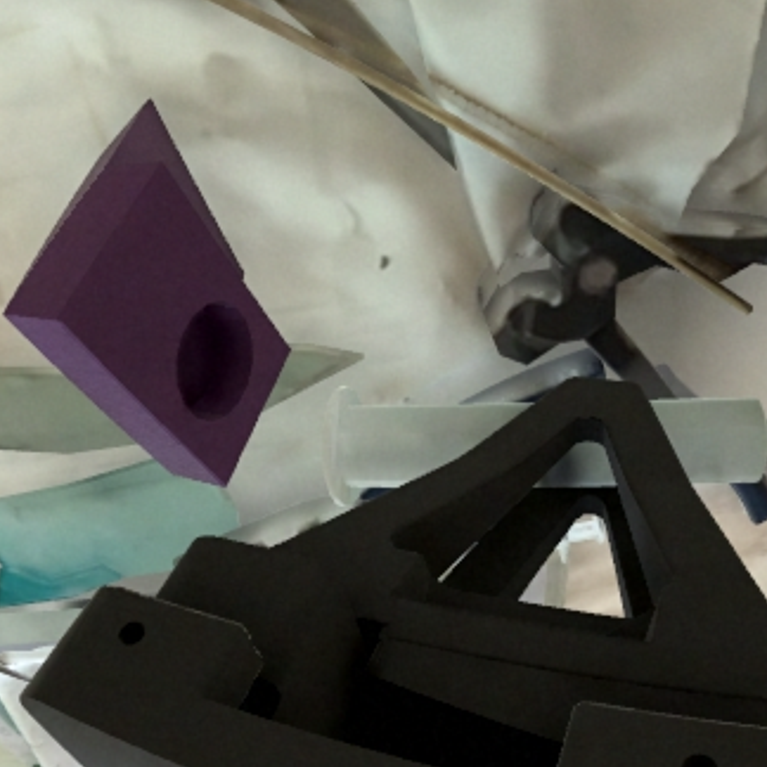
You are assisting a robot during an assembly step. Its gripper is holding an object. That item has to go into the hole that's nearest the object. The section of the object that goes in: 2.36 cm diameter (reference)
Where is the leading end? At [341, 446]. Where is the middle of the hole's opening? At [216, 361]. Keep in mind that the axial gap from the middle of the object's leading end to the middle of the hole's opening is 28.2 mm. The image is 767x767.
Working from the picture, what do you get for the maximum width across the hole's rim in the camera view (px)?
119

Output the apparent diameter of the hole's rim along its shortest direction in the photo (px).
75

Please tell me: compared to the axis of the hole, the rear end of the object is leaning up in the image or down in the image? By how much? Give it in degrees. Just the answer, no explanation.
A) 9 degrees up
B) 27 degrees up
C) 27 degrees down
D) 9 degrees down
A

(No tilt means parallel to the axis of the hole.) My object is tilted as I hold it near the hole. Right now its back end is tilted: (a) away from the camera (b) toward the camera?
a

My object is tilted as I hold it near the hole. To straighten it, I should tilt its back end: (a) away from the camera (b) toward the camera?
b

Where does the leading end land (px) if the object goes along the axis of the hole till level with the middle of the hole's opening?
[231, 425]

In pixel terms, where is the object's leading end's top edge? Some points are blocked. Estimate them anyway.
[341, 386]

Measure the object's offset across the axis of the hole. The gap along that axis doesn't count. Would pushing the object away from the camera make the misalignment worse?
Yes

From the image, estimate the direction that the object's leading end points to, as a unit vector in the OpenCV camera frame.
[-0.98, 0.03, 0.21]

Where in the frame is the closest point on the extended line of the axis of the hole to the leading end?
[330, 377]

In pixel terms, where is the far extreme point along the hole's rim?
[251, 369]

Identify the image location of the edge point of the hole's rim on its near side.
[177, 352]
